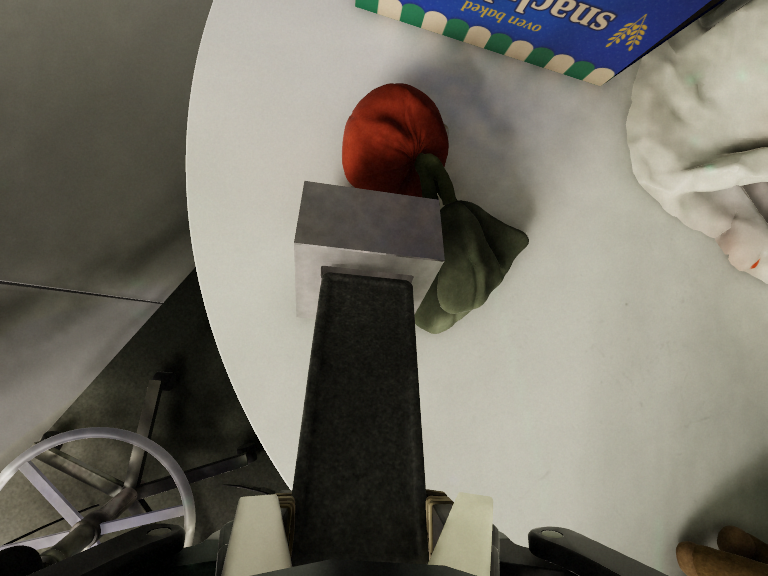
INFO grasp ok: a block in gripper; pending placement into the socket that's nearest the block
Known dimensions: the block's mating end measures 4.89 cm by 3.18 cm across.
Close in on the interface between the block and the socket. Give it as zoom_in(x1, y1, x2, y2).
zoom_in(200, 176, 600, 576)
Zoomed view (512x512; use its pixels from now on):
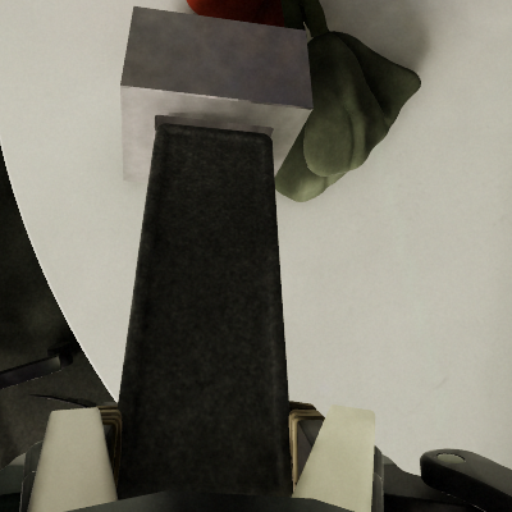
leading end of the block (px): (211, 149)
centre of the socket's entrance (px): (210, 142)
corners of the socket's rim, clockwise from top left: (155, 114), (275, 127), (257, 165), (152, 155)
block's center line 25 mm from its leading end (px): (209, 198)
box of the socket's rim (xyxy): [152, 114, 275, 165]
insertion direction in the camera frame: [0.01, -0.85, 0.52]
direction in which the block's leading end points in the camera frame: [0.00, -0.77, 0.63]
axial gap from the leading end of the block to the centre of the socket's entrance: 0.006 m
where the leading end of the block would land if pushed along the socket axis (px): (211, 138)
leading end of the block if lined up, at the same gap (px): (210, 153)

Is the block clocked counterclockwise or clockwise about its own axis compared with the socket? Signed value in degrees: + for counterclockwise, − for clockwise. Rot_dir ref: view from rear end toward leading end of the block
1.3

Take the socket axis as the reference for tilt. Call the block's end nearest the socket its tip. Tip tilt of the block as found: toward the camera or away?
As found, the tip is tilted 7.9° away from the camera.

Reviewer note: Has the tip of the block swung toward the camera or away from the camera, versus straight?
The tip has swung 7.9° away from the camera.

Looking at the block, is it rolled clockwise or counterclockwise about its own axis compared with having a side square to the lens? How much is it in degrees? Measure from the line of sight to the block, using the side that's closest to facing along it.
5.7° clockwise

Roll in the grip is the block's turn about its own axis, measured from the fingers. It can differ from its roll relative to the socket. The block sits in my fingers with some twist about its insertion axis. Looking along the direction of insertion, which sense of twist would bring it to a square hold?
Counterclockwise

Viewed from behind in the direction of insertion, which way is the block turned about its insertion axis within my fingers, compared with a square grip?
Clockwise

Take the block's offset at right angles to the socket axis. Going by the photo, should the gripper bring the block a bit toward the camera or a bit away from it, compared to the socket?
A bit away from the camera, 3 mm.

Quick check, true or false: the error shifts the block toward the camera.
True
